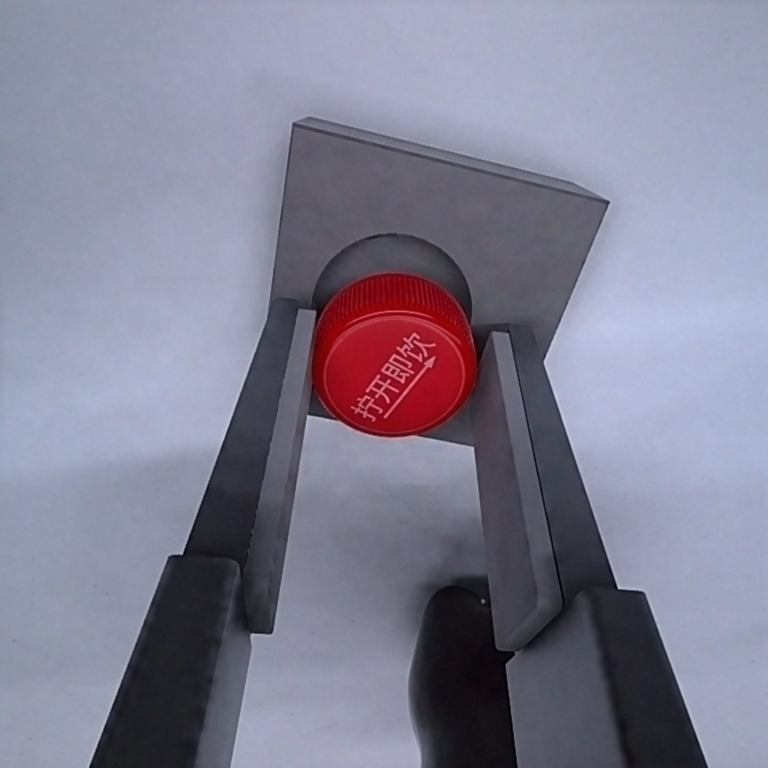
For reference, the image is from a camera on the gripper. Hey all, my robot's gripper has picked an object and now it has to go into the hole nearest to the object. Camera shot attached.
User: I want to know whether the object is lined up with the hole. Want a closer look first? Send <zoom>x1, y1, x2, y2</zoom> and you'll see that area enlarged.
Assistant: <zoom>270, 180, 570, 480</zoom>
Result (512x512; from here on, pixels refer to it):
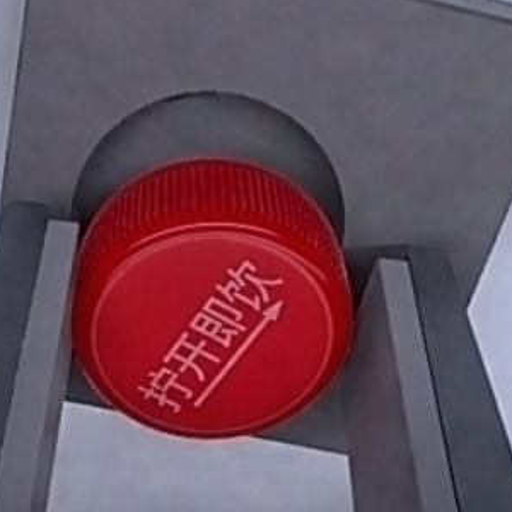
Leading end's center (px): [209, 278]
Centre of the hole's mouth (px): [207, 229]
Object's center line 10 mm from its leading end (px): [211, 327]
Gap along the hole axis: 4 mm
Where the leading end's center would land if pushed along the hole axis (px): [208, 264]
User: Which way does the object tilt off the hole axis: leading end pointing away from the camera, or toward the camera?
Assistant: Toward
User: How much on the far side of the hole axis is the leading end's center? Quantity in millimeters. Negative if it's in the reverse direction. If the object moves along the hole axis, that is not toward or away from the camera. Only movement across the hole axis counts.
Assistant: 4
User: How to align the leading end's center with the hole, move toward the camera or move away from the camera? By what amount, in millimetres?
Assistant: 4 mm toward
